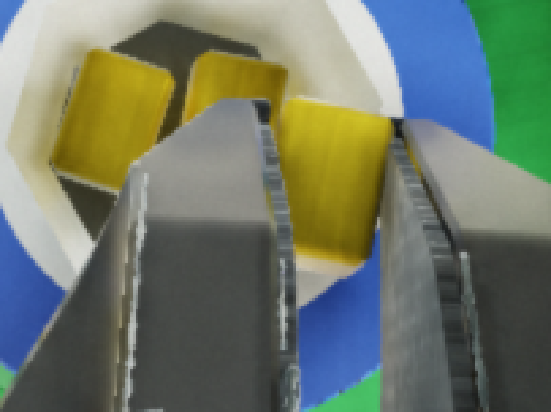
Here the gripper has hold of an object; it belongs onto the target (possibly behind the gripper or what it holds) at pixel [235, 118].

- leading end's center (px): [316, 198]
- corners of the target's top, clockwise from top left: [199, 44], [294, 63], [271, 193], [175, 175]
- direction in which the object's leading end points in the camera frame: [-0.02, 0.23, 0.97]
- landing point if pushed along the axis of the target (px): [287, 206]
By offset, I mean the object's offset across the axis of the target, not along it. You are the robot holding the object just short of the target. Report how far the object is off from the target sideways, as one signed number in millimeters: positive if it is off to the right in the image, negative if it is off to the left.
+4 mm
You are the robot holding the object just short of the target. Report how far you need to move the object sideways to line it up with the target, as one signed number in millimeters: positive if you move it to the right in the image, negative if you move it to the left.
-4 mm
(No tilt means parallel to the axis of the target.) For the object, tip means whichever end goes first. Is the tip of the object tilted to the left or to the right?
The tip is tilted to the right.
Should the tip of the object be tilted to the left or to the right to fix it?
The tip should be tilted to the left.
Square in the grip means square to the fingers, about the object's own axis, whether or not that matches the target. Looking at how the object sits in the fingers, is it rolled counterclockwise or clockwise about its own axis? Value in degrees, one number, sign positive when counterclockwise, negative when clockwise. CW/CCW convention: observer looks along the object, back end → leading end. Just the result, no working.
-9
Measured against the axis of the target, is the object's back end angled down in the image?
no
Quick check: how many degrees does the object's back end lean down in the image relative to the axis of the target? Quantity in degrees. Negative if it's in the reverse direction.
-8
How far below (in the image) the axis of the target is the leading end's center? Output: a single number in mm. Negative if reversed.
7
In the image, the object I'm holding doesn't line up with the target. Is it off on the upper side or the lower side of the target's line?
lower
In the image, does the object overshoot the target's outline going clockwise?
Yes.
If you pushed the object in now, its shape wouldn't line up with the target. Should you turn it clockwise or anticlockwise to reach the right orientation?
Turn it anticlockwise.
